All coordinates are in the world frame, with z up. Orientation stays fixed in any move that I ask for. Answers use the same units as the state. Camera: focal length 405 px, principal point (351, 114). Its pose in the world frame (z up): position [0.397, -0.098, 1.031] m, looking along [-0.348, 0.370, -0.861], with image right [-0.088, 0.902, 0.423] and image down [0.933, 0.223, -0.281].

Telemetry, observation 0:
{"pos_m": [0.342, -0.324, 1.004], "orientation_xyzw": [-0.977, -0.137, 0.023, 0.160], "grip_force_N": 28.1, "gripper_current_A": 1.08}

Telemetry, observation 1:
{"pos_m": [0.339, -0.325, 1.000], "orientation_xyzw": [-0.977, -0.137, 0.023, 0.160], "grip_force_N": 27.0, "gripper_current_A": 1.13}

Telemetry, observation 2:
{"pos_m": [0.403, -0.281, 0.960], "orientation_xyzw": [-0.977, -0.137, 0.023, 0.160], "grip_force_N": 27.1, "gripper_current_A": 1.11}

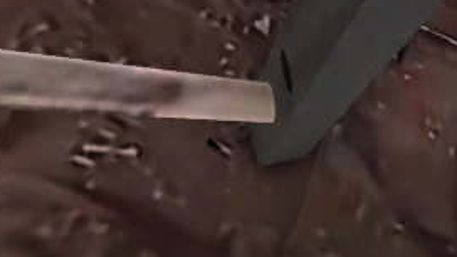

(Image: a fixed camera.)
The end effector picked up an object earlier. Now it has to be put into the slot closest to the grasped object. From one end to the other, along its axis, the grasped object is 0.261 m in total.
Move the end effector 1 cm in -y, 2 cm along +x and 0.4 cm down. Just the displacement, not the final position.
[0.020, -0.010, -0.004]
